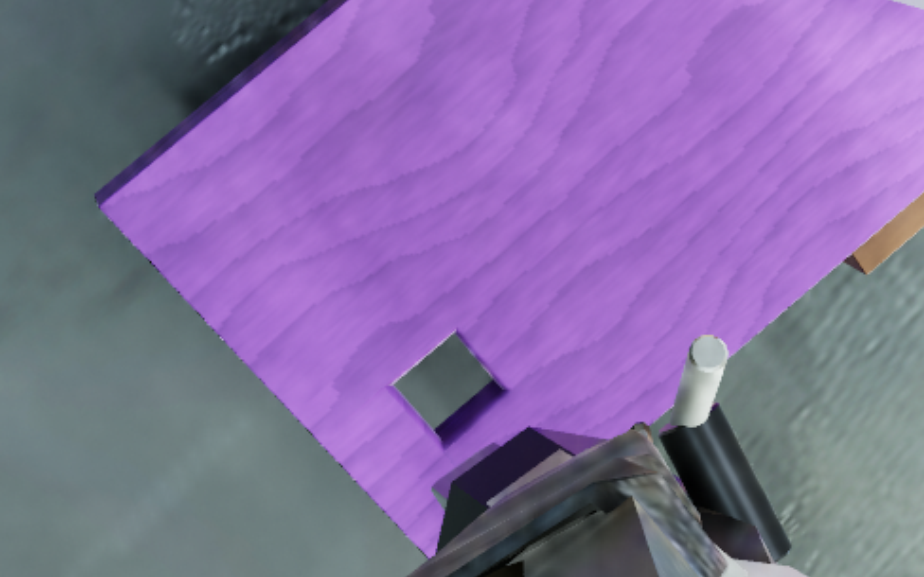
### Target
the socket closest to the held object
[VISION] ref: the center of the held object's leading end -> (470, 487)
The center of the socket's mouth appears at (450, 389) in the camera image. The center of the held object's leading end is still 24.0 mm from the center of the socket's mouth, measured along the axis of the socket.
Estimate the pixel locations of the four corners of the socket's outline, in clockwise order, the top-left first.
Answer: (390, 386), (457, 330), (508, 391), (443, 446)
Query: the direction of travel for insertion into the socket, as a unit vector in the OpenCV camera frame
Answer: [-0.38, -0.37, 0.85]
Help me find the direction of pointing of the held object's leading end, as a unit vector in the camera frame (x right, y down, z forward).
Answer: [-0.46, -0.28, 0.84]
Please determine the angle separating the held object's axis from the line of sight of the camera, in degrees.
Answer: 25.8°
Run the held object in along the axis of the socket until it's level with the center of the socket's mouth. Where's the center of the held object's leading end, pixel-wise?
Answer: (423, 425)
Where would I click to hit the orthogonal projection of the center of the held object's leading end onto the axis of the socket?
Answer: (499, 447)
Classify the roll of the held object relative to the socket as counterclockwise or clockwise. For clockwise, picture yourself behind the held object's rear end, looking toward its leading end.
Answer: Clockwise
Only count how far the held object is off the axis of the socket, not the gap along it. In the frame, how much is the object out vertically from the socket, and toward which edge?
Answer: 4.8 mm, toward the bottom edge
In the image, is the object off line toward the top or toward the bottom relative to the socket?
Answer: Toward the bottom
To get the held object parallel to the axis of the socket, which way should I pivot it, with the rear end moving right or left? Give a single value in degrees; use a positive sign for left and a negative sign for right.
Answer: 5.5
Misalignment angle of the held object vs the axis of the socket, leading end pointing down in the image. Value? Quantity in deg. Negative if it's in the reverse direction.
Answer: 4.8
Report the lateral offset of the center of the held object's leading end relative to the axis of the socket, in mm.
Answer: 6.2 mm
